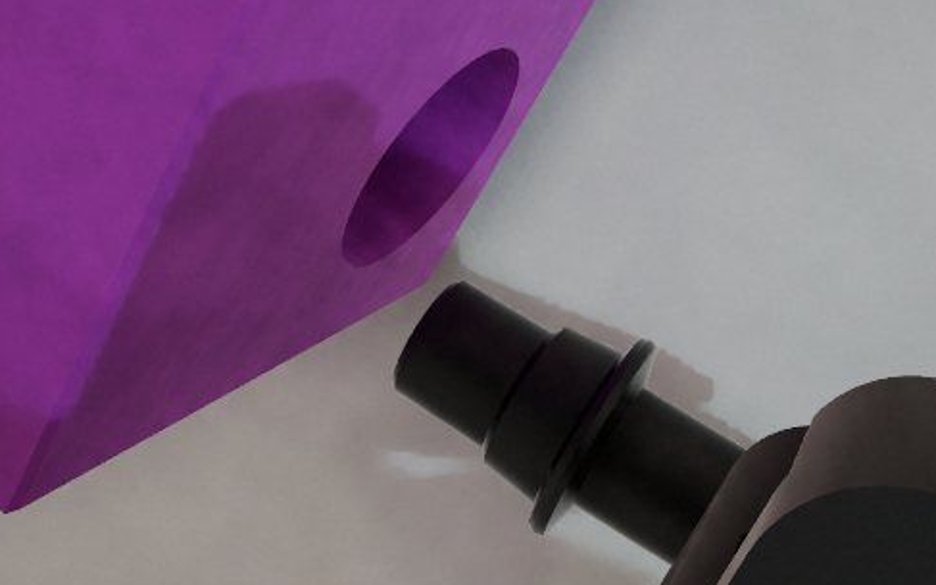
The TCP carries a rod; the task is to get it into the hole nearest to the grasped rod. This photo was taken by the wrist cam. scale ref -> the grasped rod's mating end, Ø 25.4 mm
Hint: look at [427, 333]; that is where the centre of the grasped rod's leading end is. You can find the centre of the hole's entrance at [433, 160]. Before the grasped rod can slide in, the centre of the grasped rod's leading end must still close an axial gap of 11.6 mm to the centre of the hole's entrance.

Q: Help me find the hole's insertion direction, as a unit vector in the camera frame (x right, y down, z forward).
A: [-0.78, -0.60, 0.16]

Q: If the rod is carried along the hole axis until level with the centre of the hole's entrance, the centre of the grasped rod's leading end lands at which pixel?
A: [351, 272]

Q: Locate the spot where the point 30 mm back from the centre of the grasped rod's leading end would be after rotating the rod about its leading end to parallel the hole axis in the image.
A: [631, 497]

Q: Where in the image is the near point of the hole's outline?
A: [403, 126]

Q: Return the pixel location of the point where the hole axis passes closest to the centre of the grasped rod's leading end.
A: [511, 220]

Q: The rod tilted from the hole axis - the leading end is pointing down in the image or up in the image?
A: Down

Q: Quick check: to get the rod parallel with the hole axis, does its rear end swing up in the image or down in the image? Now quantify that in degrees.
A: Down, 7 degrees

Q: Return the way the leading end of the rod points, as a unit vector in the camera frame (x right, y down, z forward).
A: [-0.85, -0.50, 0.14]

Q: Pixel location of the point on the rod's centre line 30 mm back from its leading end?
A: [649, 470]

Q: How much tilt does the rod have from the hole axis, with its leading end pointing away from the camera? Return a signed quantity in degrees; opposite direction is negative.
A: -1
